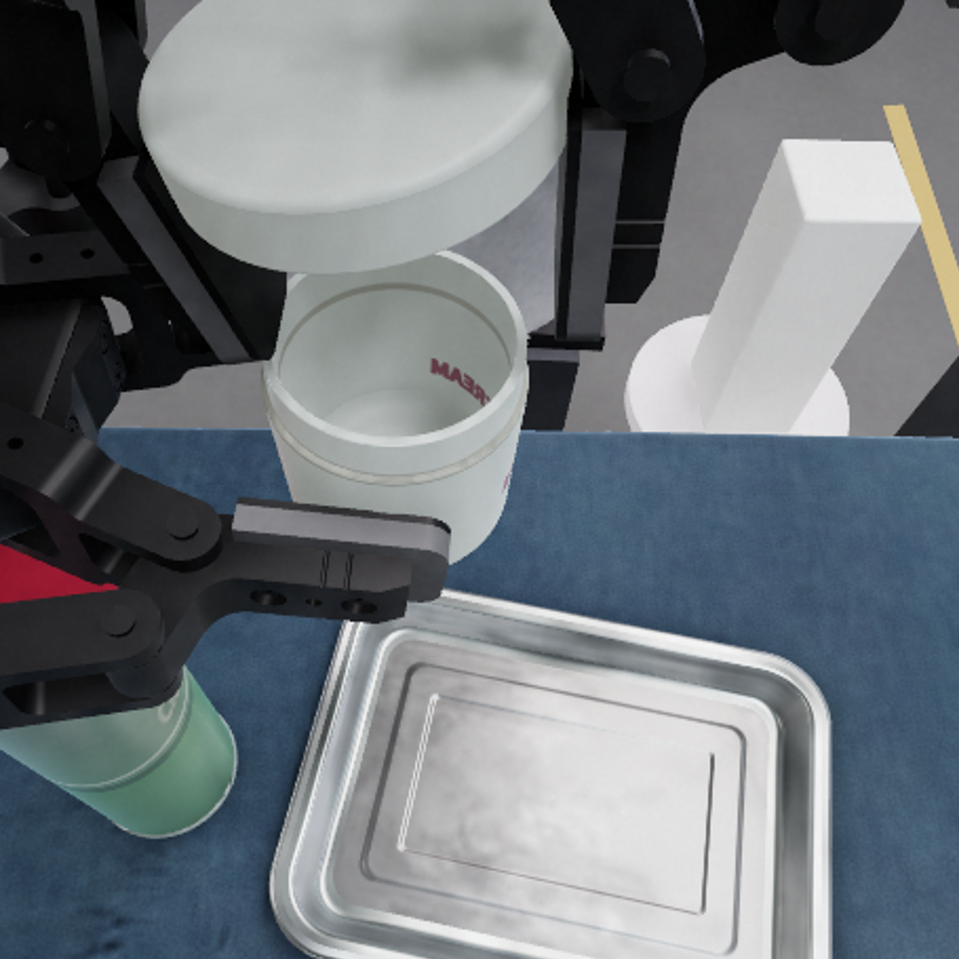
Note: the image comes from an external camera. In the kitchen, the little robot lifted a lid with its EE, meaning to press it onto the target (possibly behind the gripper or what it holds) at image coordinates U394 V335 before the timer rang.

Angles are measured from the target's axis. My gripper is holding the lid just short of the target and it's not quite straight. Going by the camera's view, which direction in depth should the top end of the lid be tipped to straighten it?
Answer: Toward the camera
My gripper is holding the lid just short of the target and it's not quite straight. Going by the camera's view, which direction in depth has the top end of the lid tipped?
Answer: Away from the camera
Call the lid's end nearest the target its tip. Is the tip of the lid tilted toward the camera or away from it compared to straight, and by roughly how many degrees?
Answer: Toward the camera, 2°
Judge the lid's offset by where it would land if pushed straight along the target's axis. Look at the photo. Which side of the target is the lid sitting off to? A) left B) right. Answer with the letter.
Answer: A
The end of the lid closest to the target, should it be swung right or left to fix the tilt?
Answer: It should be swung left.
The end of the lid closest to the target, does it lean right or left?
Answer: It leans right.
